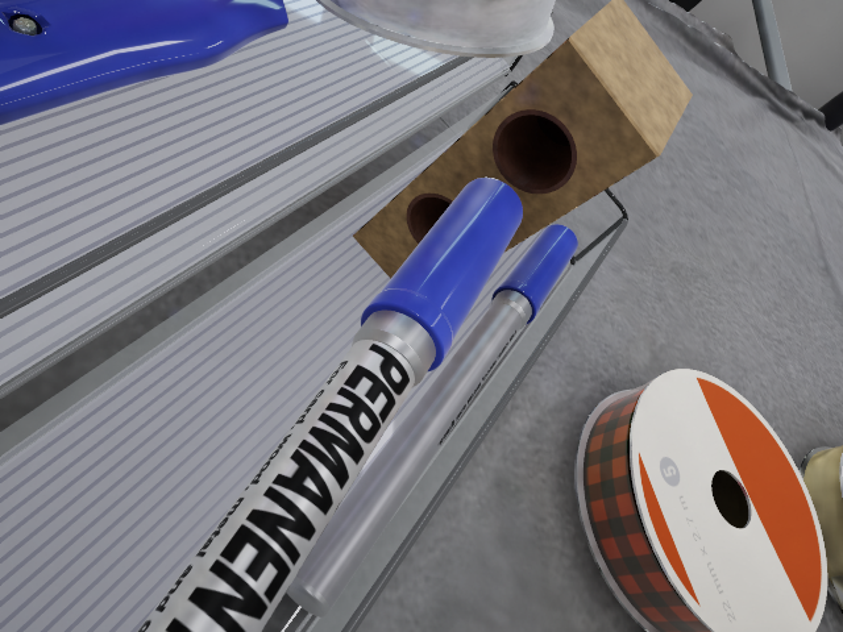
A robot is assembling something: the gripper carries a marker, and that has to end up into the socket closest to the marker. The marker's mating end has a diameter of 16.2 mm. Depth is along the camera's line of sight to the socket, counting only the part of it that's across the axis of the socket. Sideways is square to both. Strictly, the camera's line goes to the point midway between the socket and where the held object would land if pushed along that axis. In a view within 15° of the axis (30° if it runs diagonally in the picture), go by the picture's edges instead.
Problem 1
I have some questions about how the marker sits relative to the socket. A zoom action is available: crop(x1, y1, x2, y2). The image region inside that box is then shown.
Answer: crop(320, 50, 650, 380)
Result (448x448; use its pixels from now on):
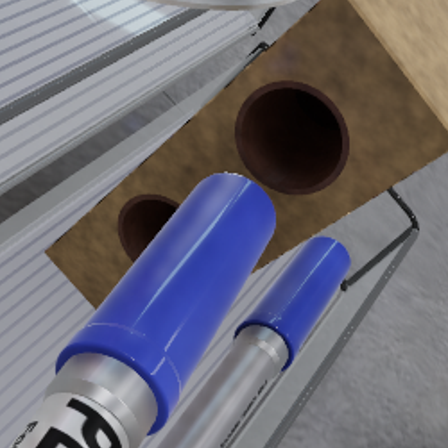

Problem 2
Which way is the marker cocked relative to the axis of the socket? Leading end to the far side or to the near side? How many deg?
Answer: 0°

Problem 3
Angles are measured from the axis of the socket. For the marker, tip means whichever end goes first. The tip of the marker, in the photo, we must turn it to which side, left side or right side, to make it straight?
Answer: right

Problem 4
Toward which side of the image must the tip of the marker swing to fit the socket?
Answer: Right

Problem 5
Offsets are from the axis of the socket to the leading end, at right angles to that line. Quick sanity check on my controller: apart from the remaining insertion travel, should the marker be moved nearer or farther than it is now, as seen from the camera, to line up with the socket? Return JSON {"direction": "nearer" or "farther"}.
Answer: {"direction": "nearer"}
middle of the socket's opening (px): (290, 140)
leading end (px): (233, 212)
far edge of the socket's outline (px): (260, 174)
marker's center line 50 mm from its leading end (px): (99, 407)
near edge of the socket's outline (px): (323, 102)
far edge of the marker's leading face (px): (210, 238)
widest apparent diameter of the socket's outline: 106 px
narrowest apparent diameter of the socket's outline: 95 px
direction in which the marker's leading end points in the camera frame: [0.43, -0.64, 0.64]
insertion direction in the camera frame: [0.48, -0.59, 0.65]
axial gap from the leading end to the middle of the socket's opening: 18 mm
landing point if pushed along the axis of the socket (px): (272, 167)
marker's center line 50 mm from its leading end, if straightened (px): (79, 388)
